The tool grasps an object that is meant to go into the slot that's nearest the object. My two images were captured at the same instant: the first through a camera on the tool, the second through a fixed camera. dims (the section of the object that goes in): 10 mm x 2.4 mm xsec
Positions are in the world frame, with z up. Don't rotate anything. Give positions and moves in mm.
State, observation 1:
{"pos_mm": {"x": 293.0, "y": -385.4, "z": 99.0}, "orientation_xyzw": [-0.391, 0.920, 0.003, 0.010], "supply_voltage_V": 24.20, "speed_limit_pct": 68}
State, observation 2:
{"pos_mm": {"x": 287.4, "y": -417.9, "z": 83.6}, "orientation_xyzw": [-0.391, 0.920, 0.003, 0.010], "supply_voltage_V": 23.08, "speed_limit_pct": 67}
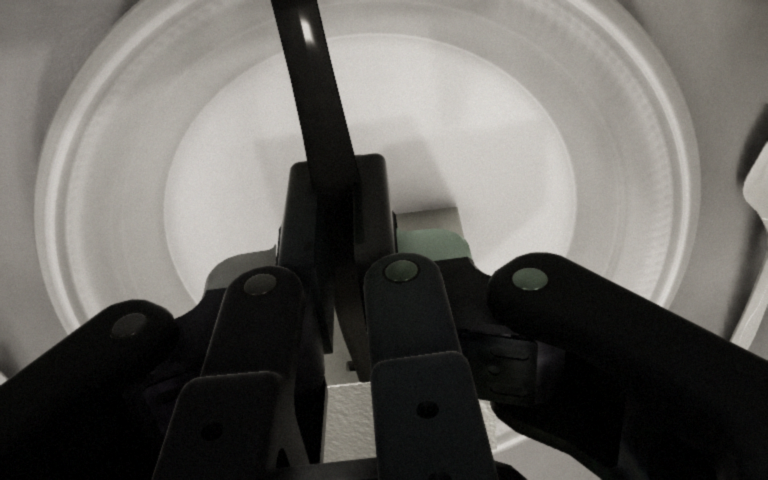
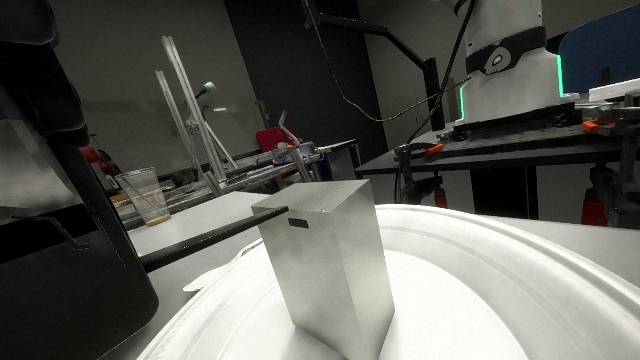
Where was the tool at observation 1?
{"x": 293.0, "y": -385.4, "z": 99.0}
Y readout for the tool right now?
-417.9 mm
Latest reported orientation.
[-0.391, 0.920, 0.003, 0.010]
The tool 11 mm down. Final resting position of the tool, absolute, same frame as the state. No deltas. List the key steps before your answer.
Now at {"x": 287.4, "y": -417.9, "z": 83.6}
Move by {"x": 0.0, "y": 0.0, "z": -11.0}
x: 287.4 + 0.0 = 287.4
y: -417.9 + 0.0 = -417.9
z: 83.6 - 11.0 = 72.6
=> {"x": 287.4, "y": -417.9, "z": 72.6}
